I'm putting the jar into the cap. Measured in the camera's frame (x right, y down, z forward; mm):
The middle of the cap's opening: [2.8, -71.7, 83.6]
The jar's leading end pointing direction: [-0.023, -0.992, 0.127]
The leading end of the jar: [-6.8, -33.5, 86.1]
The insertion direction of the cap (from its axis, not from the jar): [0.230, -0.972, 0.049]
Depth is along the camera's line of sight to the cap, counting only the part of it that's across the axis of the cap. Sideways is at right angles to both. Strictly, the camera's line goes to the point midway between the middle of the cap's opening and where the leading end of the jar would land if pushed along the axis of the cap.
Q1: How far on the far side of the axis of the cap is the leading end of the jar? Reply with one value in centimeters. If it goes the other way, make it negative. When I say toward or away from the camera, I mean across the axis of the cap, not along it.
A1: 0.45
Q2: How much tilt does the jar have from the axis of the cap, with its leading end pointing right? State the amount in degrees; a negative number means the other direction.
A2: -14
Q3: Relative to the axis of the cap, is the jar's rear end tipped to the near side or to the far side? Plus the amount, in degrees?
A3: 7° to the near side
